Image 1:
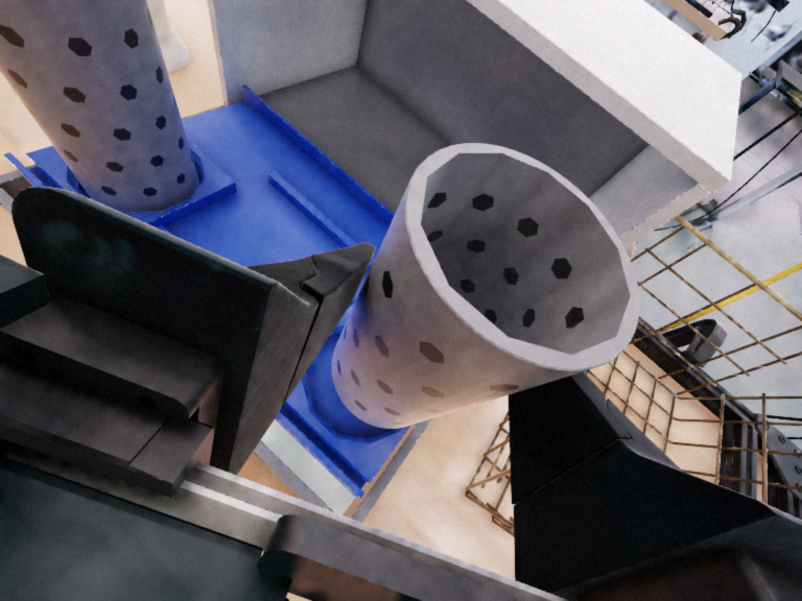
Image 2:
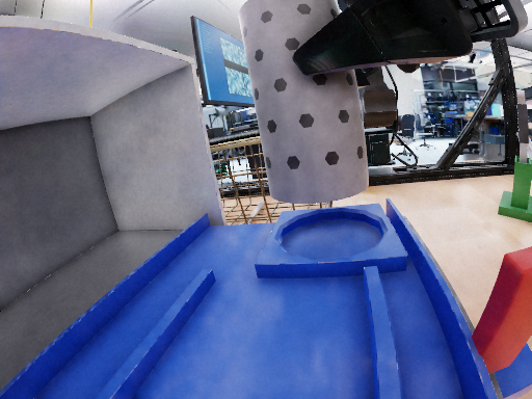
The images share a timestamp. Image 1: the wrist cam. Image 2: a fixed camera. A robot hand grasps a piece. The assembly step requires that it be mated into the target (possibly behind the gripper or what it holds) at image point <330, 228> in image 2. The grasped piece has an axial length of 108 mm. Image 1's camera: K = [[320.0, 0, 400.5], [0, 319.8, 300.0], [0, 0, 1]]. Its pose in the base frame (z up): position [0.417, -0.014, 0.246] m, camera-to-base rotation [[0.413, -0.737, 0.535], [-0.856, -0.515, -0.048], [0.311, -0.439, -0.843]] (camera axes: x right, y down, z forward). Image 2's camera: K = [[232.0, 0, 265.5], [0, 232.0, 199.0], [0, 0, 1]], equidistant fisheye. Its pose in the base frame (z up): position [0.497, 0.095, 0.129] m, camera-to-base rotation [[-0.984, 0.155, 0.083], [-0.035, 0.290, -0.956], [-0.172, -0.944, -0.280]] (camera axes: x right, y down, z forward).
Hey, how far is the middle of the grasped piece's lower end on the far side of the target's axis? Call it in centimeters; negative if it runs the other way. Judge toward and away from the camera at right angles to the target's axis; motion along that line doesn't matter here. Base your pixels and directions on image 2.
+0.56

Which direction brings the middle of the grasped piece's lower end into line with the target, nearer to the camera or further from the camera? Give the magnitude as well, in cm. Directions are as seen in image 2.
Nearer, 0.56 cm

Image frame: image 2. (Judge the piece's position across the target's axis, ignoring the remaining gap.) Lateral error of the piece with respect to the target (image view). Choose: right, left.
Left
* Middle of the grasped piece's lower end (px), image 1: (390, 366)
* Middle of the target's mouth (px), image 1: (365, 377)
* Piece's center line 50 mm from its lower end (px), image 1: (428, 331)
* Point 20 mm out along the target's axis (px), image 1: (374, 368)
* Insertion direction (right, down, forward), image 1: [-0.31, 0.44, 0.84]
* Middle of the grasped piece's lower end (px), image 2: (319, 187)
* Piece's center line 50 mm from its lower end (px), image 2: (307, 100)
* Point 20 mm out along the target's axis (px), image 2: (328, 196)
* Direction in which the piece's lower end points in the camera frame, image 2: [0.17, 0.95, 0.28]
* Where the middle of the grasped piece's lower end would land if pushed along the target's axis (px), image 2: (323, 225)
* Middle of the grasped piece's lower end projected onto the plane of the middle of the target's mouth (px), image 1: (377, 378)
